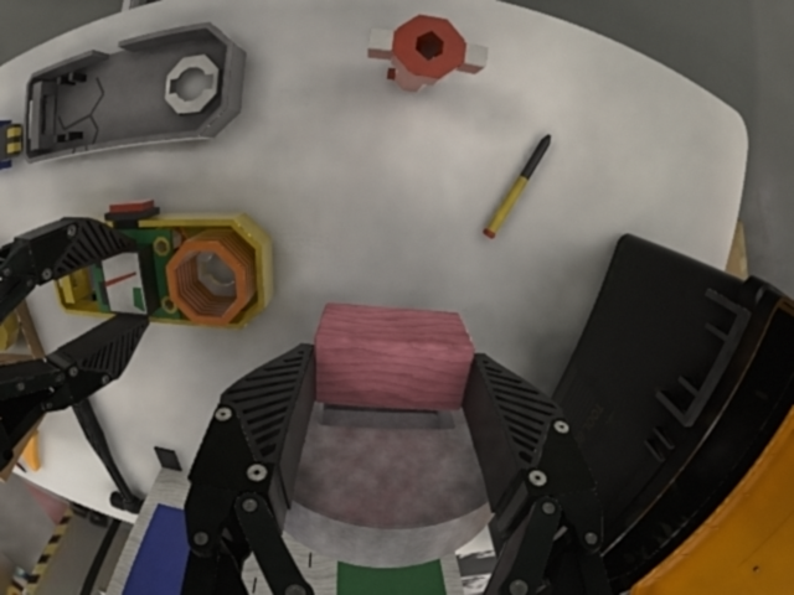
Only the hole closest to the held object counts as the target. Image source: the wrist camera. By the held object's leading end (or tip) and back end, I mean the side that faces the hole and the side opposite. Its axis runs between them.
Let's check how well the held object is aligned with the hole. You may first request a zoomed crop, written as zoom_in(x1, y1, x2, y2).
zoom_in(240, 270, 470, 500)
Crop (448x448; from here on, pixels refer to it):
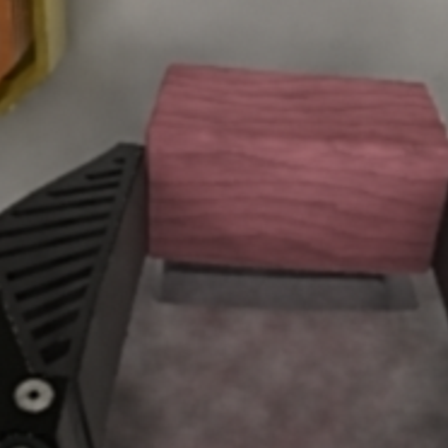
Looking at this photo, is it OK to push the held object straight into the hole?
No. Roll the held object 2 degrees counterclockwise, as seen from its back end. Move the held object 3.9 mm away from the camera. Then push it straight in.
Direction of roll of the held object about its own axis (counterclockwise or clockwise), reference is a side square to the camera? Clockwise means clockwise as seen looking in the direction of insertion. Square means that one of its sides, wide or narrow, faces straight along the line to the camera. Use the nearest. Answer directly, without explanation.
Counterclockwise
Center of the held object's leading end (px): (288, 227)
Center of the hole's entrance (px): (284, 262)
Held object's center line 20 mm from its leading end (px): (296, 157)
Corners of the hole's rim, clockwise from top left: (163, 215), (394, 226), (420, 310), (150, 302)
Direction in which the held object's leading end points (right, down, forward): [-0.10, 0.92, 0.38]
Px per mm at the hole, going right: 3.9
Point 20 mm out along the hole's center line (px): (292, 199)
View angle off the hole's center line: 51 degrees
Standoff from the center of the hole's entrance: 14.4 mm
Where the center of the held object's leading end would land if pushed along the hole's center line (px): (282, 272)
